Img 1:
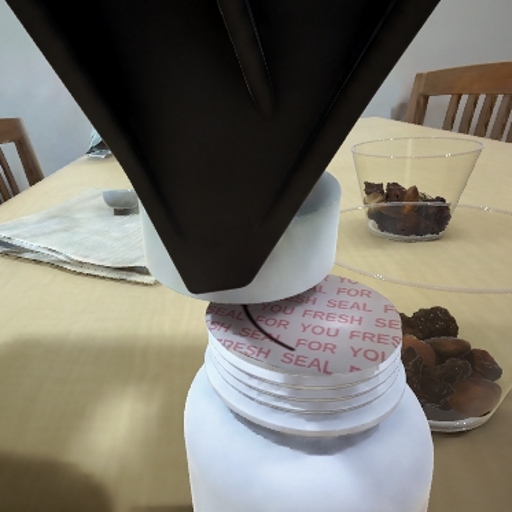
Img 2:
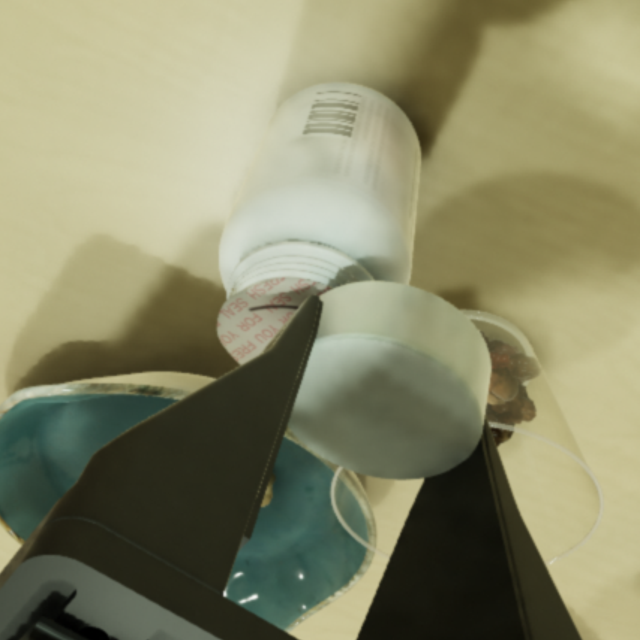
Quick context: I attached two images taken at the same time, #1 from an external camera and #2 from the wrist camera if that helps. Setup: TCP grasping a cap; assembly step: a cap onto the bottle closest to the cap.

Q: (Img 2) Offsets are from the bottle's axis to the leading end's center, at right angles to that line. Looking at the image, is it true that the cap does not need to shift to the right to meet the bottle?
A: Yes
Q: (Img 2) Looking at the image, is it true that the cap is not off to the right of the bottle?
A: No
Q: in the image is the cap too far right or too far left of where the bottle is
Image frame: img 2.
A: too far right
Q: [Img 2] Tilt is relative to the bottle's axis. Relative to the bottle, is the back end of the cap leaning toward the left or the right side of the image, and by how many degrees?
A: Toward the left side, 7 degrees
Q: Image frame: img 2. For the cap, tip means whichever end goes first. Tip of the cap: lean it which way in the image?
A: Left
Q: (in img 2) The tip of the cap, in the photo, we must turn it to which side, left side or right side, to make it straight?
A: left
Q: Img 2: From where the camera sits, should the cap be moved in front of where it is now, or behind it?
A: behind
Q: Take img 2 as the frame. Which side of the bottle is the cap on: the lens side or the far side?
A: the lens side
